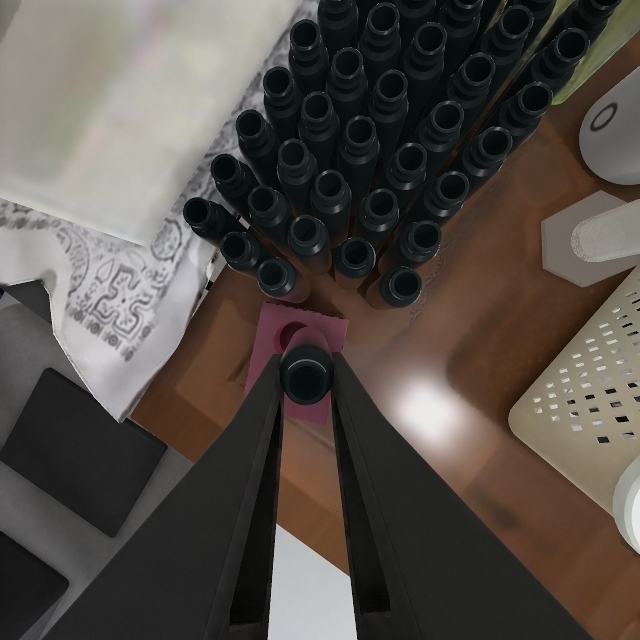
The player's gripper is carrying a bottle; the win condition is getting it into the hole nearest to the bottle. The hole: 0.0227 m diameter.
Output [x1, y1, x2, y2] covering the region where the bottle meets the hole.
[230, 280, 370, 420]
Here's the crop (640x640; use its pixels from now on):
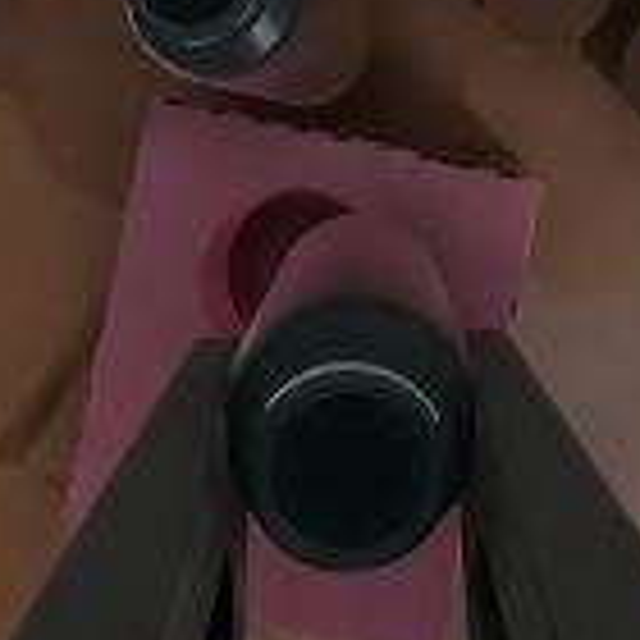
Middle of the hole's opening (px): [293, 284]
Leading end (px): [359, 294]
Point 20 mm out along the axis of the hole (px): [257, 306]
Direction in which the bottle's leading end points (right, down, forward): [-0.04, -0.07, 1.00]
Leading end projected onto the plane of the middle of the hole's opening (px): [362, 290]
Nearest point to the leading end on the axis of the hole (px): [288, 287]
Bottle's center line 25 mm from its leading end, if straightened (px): [326, 325]
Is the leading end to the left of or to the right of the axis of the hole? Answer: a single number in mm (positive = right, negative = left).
8
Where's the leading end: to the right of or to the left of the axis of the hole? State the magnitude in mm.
8 mm right
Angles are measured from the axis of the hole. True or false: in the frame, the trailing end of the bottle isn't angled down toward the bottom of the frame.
False
